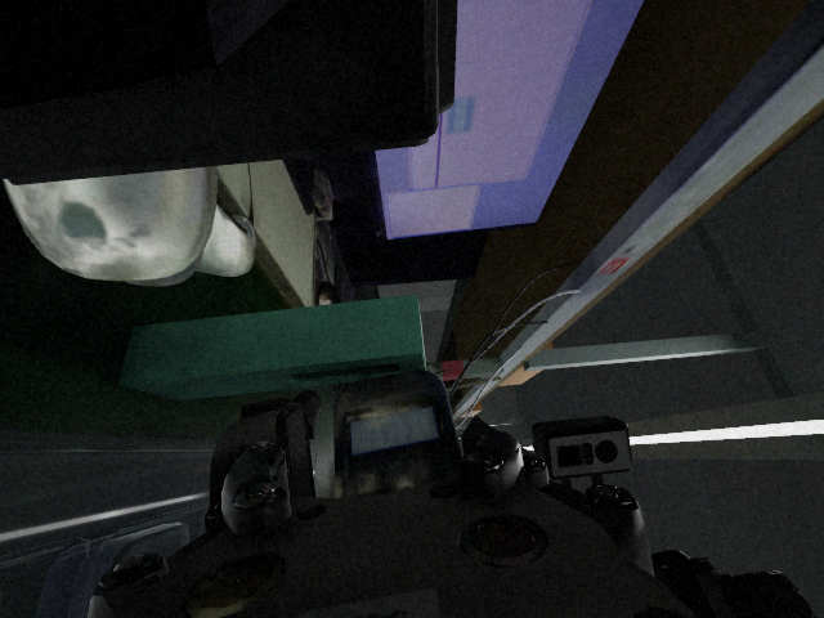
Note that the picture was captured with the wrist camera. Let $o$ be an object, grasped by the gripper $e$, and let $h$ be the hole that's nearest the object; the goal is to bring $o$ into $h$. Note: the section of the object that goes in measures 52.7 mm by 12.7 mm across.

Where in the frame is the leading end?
[387, 378]
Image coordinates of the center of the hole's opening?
[342, 373]
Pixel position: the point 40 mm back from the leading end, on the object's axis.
[398, 463]
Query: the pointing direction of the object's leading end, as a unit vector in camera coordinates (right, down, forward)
[-0.15, -0.76, 0.63]
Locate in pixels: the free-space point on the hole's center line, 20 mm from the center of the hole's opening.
[342, 416]
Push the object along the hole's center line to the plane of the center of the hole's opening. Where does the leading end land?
[387, 371]
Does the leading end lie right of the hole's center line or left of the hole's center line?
right
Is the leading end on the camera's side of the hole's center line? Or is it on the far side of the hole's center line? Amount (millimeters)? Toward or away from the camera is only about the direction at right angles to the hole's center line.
Can't tell exactly from this view: probably between 4.0 mm to the camera's side and 6.0 mm to the far side. I'd look again from closer, or from another side.
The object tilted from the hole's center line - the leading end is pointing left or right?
left
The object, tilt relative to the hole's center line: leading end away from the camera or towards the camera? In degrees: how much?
away, 15 degrees
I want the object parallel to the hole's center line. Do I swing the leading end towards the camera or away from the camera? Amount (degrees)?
towards, 15 degrees
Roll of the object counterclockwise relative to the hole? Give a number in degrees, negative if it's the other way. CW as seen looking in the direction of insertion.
0
